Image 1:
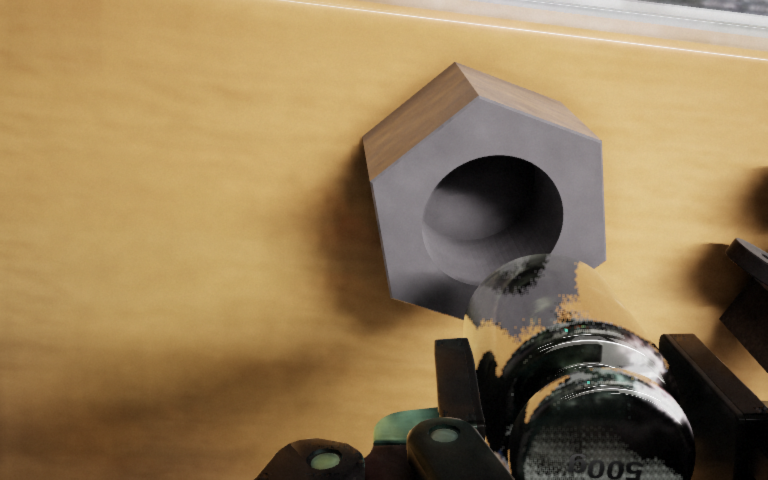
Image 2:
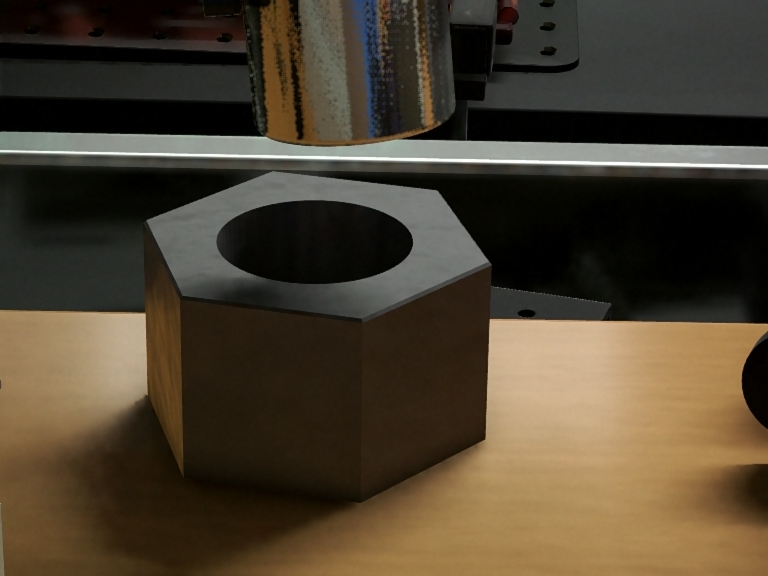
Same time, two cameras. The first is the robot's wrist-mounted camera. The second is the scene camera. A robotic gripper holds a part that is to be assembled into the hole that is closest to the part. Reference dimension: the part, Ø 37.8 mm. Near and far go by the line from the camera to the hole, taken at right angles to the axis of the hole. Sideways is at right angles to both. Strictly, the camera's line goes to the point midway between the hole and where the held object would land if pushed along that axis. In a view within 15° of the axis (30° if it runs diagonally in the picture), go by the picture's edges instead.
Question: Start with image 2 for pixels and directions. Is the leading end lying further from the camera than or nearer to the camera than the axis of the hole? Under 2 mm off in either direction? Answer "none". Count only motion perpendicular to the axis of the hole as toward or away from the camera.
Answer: nearer
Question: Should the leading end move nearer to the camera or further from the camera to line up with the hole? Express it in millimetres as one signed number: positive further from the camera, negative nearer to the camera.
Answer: +13.0
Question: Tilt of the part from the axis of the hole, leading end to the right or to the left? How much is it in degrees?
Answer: 5.5 degrees right
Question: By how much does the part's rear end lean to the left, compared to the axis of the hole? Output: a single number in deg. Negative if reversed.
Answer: +5.5
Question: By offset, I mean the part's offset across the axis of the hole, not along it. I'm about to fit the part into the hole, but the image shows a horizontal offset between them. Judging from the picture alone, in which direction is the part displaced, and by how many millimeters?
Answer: Right, 7.6 mm.
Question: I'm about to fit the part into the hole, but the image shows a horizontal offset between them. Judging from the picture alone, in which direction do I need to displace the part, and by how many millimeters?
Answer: Left, 7.6 mm.
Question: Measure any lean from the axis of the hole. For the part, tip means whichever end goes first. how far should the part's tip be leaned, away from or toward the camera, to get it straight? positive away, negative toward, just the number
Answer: +7.6°
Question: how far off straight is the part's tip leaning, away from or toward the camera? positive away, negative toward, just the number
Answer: -7.6°
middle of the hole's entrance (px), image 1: (492, 223)
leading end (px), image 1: (540, 326)
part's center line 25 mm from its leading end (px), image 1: (562, 373)
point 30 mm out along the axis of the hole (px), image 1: (518, 274)
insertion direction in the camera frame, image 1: [-0.08, -0.42, 0.90]
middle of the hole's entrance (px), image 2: (314, 240)
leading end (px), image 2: (355, 120)
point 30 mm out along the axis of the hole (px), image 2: (315, 98)
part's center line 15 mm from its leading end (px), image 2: (348, 42)
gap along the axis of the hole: 31.1 mm
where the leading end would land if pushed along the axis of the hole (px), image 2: (353, 269)
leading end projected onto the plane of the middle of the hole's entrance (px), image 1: (511, 267)
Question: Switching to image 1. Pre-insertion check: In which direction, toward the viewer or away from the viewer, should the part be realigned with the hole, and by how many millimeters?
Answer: Toward the viewer, 15.0 mm
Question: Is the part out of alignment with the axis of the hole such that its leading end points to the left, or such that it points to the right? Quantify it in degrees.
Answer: 0.5 degrees right
